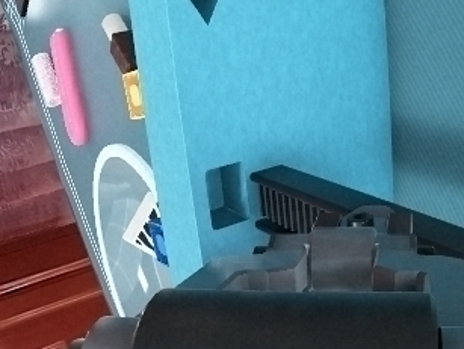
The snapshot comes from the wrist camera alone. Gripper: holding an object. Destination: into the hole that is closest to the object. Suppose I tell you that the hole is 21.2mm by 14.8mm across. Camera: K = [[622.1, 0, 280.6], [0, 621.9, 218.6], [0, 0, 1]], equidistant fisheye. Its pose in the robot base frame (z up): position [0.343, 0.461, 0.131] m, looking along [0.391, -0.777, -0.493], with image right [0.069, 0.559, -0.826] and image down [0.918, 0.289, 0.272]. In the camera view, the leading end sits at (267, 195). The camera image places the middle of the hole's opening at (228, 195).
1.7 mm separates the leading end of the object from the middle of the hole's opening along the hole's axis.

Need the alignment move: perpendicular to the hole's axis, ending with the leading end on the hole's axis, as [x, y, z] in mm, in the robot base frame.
[-3.5, -0.1, 14.4]
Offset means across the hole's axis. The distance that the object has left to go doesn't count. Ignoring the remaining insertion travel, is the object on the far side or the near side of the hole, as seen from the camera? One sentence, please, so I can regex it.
It is on the far side.
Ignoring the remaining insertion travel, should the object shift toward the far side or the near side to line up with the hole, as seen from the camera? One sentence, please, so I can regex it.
It should shift toward the near side.
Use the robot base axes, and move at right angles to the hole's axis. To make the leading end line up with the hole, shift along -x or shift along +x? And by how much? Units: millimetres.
3.5 mm -x
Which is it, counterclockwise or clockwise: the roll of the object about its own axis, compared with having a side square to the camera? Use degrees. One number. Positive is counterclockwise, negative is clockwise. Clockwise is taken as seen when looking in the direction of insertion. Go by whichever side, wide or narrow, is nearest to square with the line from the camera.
34
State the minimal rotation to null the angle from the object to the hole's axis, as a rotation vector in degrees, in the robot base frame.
[1, 0, 0]
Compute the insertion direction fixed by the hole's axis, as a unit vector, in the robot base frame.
[0.03, -1.00, 0.00]
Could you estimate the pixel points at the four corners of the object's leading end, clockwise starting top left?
(247, 172), (282, 162), (286, 217), (253, 228)
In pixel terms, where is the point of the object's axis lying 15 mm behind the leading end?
(293, 206)
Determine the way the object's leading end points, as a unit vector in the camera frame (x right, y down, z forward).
[-0.57, -0.26, 0.78]
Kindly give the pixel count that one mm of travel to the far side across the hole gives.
2.5
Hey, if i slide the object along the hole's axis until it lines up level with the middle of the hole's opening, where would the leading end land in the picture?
(265, 194)
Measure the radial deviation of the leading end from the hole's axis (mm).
14.8
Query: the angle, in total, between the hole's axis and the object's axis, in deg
1
